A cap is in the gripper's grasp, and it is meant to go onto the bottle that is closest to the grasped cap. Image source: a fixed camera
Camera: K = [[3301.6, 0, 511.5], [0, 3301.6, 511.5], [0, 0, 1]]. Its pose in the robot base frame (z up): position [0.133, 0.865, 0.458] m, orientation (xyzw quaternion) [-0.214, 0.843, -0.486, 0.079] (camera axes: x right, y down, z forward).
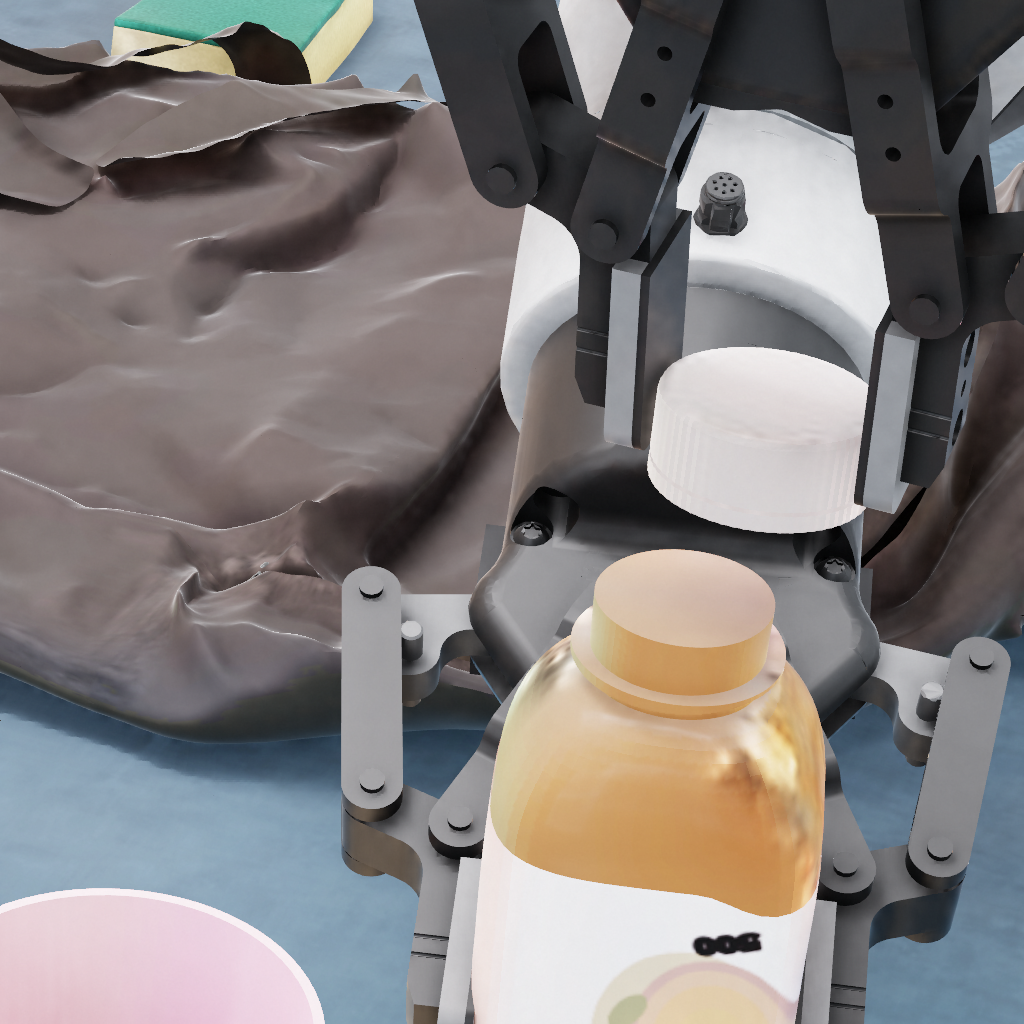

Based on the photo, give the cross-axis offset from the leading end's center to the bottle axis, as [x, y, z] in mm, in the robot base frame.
[9.4, 3.5, 0.0]
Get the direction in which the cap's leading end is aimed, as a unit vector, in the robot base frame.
[-0.01, 0.07, -1.00]
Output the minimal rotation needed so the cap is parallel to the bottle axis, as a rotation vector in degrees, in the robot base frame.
[-4, 0, 0]
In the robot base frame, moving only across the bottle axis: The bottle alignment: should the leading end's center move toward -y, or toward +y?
+y
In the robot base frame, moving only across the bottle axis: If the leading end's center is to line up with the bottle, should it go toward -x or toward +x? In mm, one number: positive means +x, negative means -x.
9.4
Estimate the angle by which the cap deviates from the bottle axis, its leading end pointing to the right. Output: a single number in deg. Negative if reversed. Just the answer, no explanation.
-1
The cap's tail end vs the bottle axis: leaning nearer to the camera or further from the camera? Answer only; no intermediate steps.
Further
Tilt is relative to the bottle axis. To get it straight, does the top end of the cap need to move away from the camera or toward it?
Toward
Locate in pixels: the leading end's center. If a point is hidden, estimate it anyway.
[758, 481]
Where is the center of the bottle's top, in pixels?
[685, 596]
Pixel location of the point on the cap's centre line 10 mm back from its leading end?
[766, 429]
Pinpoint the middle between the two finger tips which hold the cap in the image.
[766, 423]
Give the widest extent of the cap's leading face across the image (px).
225
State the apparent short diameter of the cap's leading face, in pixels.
99
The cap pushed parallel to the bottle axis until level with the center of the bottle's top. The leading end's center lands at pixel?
[742, 603]
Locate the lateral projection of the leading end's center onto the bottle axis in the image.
[700, 474]
